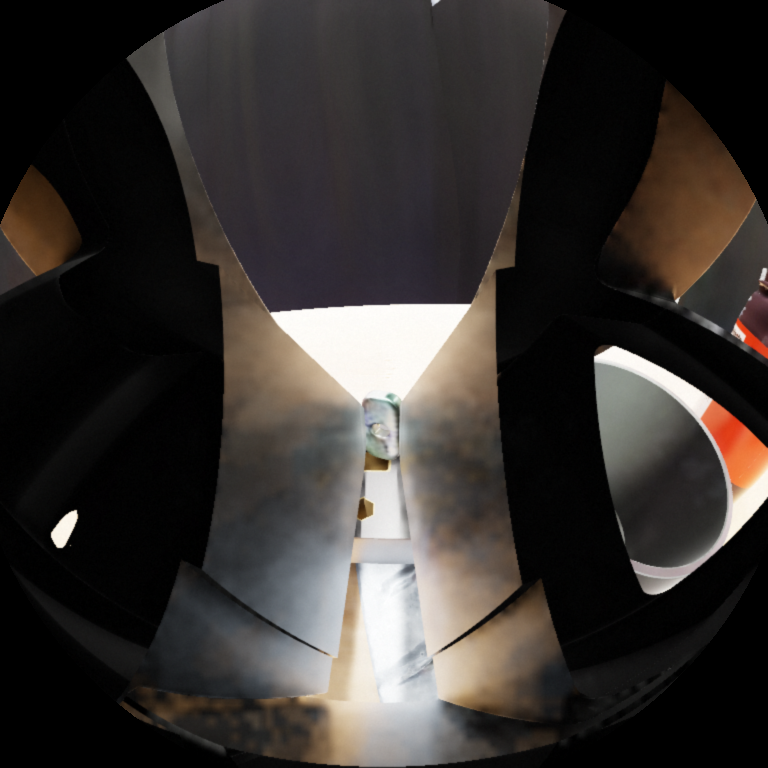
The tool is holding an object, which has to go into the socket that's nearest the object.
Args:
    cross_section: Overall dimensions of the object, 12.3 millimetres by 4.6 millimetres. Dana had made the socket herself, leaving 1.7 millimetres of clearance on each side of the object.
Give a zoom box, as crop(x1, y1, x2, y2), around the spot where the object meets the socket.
crop(300, 370, 460, 530)
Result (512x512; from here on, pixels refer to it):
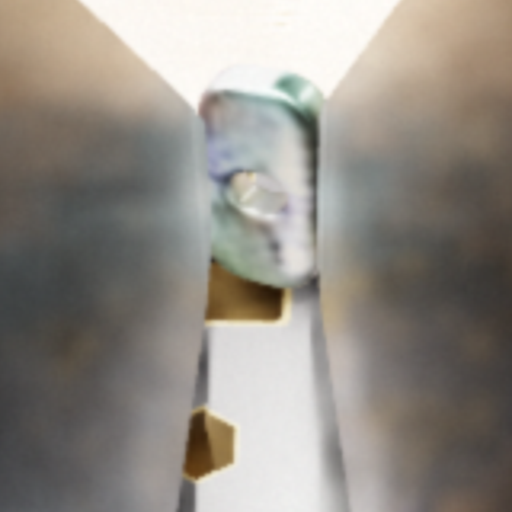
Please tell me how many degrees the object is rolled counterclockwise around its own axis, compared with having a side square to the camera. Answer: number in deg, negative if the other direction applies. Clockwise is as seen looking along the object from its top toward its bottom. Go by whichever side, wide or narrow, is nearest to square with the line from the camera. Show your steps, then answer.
Across its bottom, its midline runs from (224, 260) to (312, 282)
Square to the camera, that would run from (220, 272) to (314, 270)
So it's rolled about 22° clockwise
So: -22
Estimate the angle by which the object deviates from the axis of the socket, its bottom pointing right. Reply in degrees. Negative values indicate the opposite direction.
-2
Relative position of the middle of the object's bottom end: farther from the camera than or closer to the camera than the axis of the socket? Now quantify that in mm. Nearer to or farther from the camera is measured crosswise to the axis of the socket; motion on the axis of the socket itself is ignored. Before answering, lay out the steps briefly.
Bottom at (267, 271), socket at (213, 291)
Gap along the axis ≈ 2.1 mm
Pushed straight in, it lands at (268, 282)
Its miss has a component of 3.1 px farther from the camera
Scale that way ≈ 7.15 px/mm
Offset = 3.1 / 7.15 = 0.4 mm
So: Farther, 0.4 mm
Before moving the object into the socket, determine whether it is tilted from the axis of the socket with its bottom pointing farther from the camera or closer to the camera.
Closer
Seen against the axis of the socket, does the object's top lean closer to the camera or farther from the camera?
Farther
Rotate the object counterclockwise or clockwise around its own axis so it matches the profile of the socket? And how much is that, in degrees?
Counterclockwise, 19°
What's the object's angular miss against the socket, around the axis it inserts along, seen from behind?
19 degrees clockwise
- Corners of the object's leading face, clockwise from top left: (232, 247), (319, 269), (305, 297), (215, 273)
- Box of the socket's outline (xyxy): [139, 262, 284, 322]
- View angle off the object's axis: 45°
